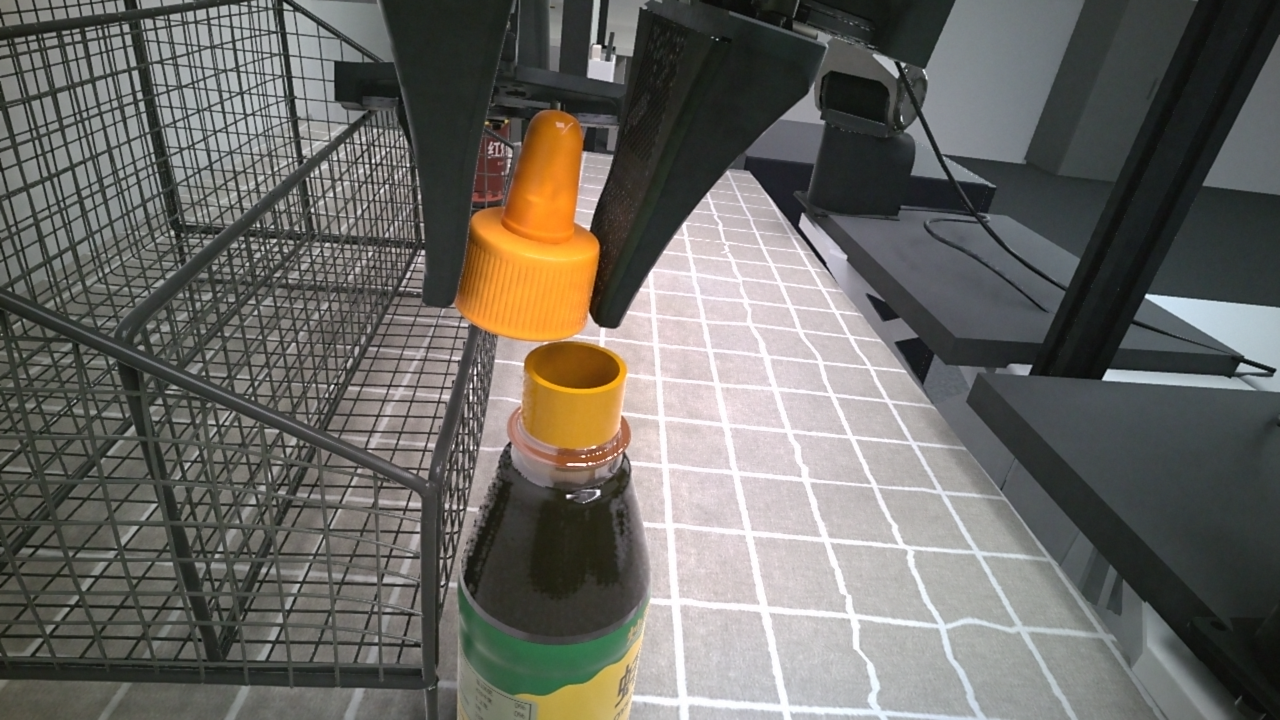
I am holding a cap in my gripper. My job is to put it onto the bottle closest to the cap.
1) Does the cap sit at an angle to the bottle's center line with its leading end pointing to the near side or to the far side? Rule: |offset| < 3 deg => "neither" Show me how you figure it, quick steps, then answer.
If it were straight, the cap would be seen about 64° from end-on
It's seen about 63° from end-on
Its top leans 64 - 63 = 1° to the near side, so its leading end points to the far side
So: neither
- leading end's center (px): (521, 308)
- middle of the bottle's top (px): (575, 365)
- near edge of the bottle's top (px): (575, 393)
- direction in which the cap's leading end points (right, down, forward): [-0.25, 0.84, 0.48]
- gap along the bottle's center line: 12.5 mm
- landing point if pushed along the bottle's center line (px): (518, 354)
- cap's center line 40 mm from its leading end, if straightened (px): (530, 136)
